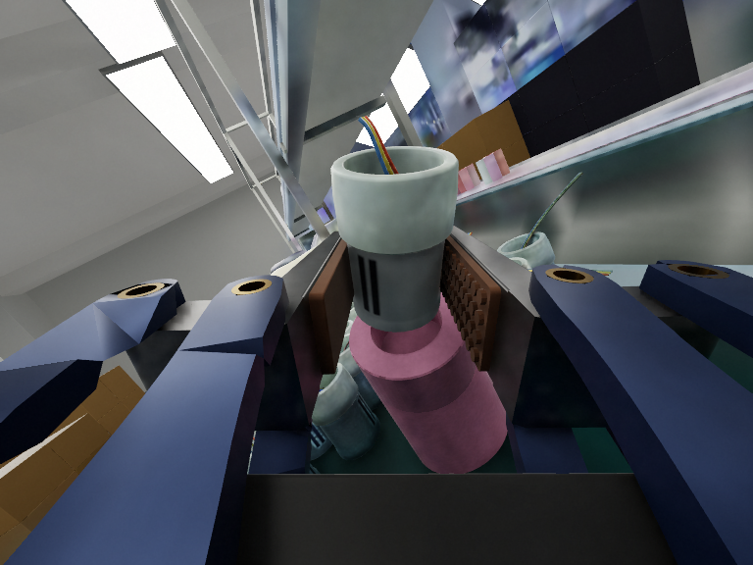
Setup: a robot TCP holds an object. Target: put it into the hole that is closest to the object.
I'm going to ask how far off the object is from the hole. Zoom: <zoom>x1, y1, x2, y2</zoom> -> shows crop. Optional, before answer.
<zoom>140, 20, 600, 480</zoom>
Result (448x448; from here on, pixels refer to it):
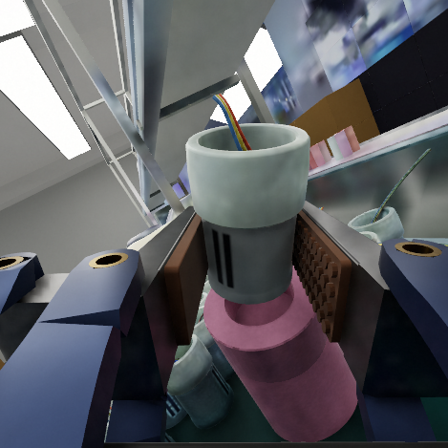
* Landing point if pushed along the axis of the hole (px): [262, 307]
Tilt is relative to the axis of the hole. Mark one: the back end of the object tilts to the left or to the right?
right
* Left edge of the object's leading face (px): [208, 281]
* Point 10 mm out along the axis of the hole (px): [252, 281]
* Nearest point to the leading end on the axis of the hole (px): [245, 262]
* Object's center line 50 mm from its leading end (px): [246, 144]
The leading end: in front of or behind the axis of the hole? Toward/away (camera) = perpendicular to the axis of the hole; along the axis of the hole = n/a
In front
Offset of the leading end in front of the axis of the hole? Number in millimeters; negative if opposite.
8
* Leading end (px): [249, 273]
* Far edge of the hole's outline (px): [249, 273]
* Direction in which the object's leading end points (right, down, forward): [0.06, 0.79, 0.61]
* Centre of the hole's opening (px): [258, 295]
